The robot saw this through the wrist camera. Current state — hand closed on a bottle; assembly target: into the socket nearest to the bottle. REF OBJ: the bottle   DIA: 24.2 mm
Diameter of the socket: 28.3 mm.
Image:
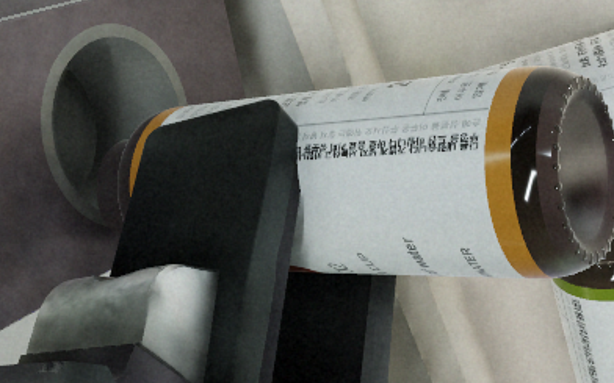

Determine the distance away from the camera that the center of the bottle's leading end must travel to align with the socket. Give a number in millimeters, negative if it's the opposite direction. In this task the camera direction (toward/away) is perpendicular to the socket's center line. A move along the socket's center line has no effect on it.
0
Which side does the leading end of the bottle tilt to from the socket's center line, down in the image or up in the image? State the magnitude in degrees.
1° down
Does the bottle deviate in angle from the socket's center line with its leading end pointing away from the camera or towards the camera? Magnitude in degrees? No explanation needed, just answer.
1° towards
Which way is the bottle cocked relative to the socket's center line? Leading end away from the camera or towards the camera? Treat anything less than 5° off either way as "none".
none
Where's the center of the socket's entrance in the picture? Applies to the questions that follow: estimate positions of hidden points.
[121, 125]
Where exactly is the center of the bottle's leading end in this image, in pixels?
[133, 189]
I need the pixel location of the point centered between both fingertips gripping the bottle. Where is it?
[277, 181]
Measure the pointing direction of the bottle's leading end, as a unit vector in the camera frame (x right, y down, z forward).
[-0.75, 0.06, 0.65]
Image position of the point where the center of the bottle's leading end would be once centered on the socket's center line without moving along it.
[131, 124]
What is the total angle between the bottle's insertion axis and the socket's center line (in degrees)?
2
